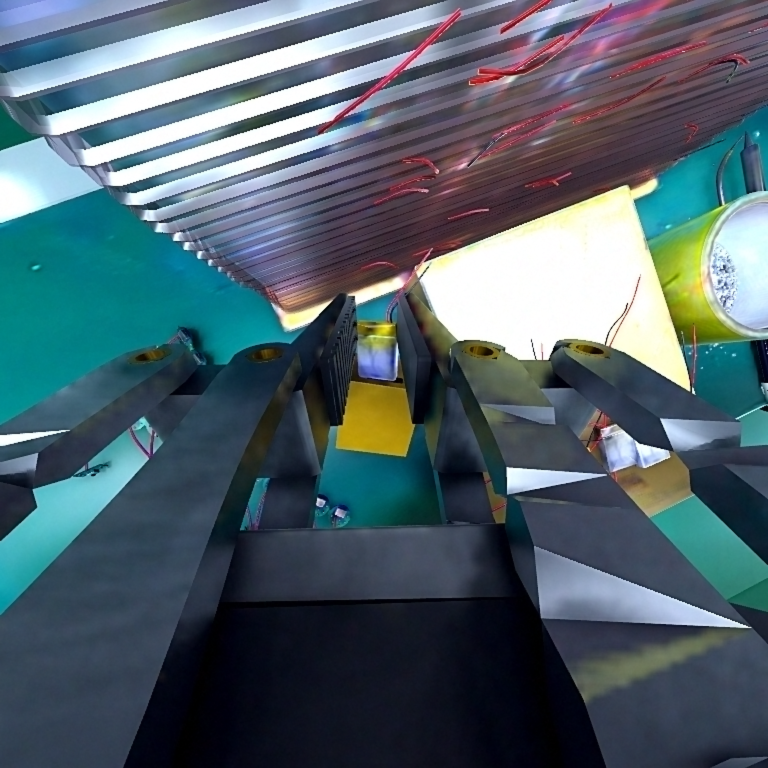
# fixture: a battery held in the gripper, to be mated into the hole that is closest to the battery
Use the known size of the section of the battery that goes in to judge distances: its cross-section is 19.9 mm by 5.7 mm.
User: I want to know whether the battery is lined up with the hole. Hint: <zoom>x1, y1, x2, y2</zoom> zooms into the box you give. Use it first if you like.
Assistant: <zoom>270, 210, 500, 440</zoom>
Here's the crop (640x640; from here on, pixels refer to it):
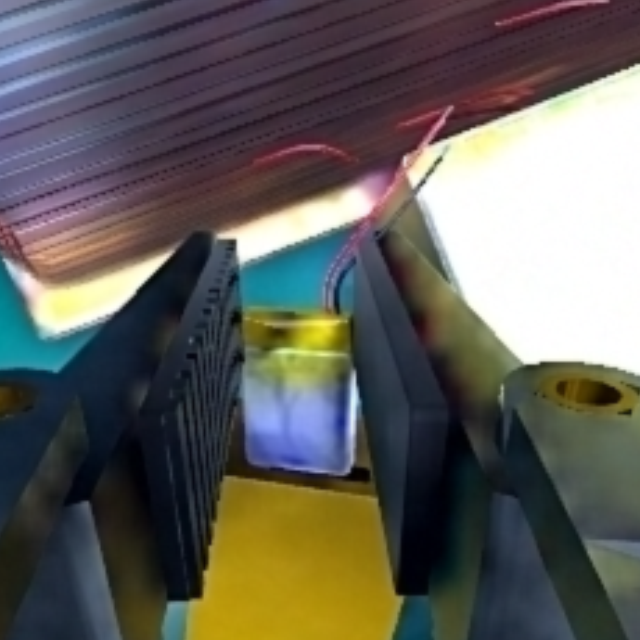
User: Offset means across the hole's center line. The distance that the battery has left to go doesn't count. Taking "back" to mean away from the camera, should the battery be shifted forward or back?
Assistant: back
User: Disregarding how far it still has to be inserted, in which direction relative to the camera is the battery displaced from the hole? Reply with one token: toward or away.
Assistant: toward
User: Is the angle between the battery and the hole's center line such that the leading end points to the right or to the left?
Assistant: Right
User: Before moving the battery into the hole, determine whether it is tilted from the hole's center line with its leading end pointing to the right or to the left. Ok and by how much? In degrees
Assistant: Right, 10°
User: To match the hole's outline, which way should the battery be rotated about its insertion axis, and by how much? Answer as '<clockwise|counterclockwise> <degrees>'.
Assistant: counterclockwise 14
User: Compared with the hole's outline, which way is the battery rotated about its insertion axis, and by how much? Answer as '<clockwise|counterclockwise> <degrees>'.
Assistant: clockwise 14
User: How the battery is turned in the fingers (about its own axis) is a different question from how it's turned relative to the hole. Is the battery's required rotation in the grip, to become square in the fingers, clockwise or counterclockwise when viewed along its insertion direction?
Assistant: Counterclockwise
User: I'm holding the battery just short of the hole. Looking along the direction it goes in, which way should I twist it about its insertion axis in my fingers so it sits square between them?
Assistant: Counterclockwise
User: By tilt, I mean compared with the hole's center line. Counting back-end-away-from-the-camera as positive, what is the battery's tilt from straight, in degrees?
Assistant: -2 degrees
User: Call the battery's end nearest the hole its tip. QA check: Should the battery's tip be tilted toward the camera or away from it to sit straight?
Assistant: The tip should be tilted 2° toward the camera.
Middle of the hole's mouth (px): (317, 468)
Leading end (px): (300, 465)
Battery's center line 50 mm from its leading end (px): (294, 173)
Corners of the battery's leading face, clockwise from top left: (254, 454), (354, 464), (349, 477), (245, 466)
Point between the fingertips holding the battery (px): (297, 302)
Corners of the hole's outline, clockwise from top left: (263, 452), (369, 468), (372, 484), (261, 468)
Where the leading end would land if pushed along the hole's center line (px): (298, 473)
